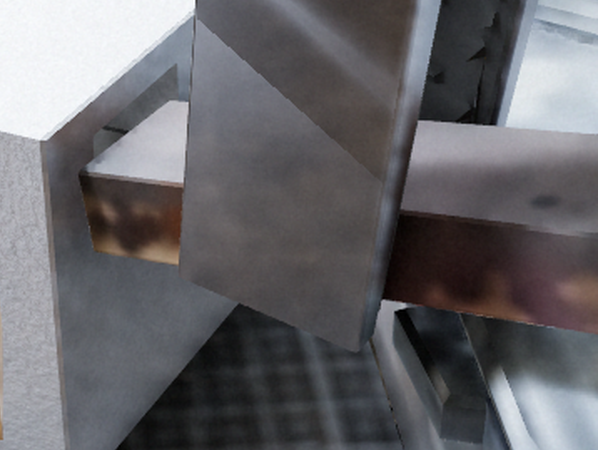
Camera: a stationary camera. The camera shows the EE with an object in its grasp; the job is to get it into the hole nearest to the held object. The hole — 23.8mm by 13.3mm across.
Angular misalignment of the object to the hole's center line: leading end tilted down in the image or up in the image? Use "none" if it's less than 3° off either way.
Down
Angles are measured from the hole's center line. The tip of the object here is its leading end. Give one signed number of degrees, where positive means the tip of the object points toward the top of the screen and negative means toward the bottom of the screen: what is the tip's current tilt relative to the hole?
-5
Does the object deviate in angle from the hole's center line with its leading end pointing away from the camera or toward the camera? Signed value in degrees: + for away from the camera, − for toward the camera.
9
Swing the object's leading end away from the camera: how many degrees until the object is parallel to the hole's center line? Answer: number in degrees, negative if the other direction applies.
-9
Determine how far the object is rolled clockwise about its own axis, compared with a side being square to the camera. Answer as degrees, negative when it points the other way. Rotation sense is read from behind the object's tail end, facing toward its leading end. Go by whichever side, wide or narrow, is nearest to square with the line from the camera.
-30
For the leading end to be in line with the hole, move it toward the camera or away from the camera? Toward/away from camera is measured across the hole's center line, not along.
Away
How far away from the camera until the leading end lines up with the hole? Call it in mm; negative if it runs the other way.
6
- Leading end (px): [131, 174]
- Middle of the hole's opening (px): [138, 140]
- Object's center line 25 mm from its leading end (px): [299, 194]
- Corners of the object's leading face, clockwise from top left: [75, 171], [168, 99], [182, 177], [92, 253]
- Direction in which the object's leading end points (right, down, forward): [-0.75, -0.14, 0.65]
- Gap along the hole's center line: 3 mm
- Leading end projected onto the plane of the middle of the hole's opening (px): [112, 170]
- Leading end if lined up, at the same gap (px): [157, 145]
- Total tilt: 10°
